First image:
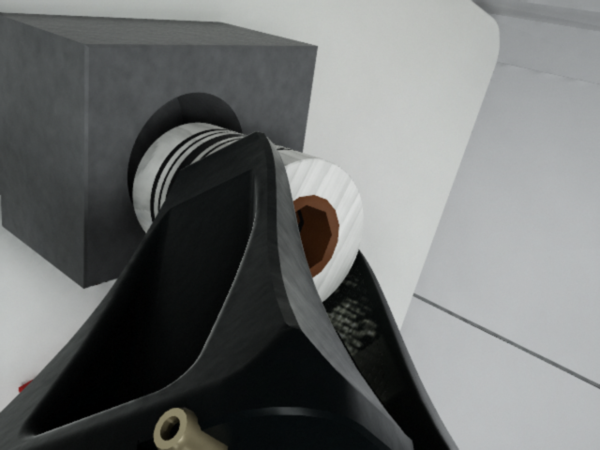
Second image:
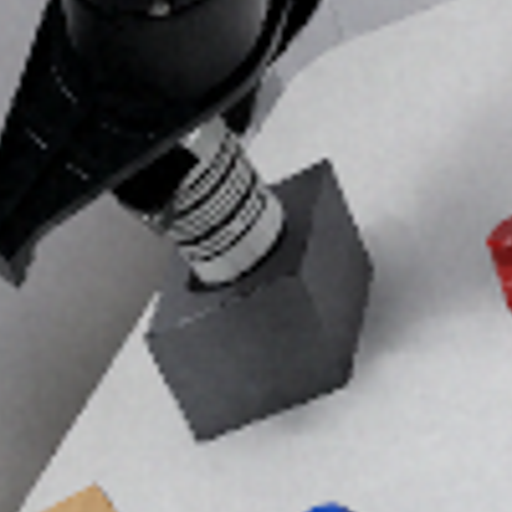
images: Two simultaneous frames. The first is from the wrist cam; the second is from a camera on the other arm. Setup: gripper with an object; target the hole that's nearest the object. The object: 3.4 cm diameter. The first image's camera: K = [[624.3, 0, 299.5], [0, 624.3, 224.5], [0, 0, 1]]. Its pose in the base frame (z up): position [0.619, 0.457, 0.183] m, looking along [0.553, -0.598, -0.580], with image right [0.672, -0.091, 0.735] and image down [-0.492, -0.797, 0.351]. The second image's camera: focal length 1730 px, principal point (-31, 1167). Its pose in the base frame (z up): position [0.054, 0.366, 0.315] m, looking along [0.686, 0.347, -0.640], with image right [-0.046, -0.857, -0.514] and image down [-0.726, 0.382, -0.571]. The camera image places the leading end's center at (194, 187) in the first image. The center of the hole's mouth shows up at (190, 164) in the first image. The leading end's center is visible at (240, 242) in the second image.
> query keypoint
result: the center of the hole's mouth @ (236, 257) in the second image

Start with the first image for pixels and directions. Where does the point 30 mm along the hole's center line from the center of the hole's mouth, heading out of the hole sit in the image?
(270, 202)
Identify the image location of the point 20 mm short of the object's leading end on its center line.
(235, 207)
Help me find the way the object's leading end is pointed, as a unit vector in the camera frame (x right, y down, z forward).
[-0.62, -0.28, 0.74]
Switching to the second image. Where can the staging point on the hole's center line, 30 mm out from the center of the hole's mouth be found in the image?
(199, 177)
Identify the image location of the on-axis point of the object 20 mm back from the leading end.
(209, 198)
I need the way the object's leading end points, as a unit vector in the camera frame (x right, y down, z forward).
[0.64, 0.40, 0.66]
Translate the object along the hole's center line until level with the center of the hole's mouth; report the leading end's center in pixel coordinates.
(246, 255)
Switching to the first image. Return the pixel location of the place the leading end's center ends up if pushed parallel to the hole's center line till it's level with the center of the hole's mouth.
(182, 181)
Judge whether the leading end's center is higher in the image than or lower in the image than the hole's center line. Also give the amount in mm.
5.0 mm lower
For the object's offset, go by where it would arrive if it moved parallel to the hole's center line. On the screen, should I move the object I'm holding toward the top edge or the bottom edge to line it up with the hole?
top
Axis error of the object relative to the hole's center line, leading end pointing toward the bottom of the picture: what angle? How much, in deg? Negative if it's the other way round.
+1
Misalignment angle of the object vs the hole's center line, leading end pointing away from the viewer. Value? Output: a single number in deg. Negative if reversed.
+12
